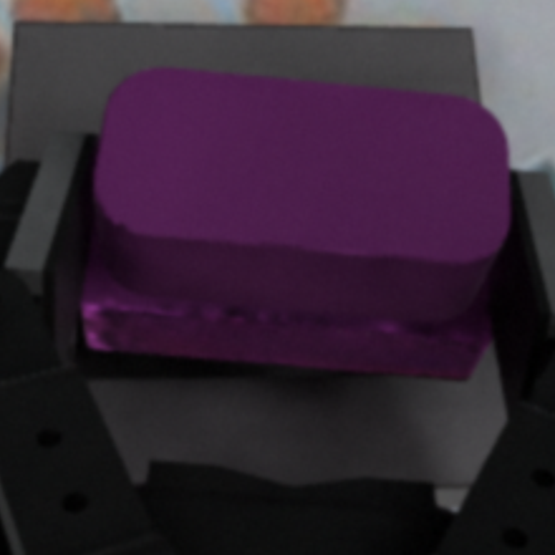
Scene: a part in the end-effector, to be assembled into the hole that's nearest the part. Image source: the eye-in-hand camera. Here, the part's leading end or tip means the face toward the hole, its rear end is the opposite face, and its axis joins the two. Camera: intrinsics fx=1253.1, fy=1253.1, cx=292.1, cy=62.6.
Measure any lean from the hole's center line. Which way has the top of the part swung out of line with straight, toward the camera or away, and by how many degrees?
Away from the camera, 5°

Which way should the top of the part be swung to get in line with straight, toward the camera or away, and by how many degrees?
Toward the camera, 5°

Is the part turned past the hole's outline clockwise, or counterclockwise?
clockwise

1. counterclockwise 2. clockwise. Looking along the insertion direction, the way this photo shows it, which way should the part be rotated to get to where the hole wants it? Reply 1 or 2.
1

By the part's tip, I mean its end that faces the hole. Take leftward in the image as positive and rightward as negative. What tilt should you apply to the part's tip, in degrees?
3°

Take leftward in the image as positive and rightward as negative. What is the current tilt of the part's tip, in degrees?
-3°

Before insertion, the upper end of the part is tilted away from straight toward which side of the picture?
Left

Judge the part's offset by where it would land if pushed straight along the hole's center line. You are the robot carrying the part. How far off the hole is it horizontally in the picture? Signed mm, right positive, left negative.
+4.3 mm

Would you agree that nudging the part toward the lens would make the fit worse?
Yes

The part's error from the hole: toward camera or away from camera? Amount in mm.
Toward camera, 1.9 mm.

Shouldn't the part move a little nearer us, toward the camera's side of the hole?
No
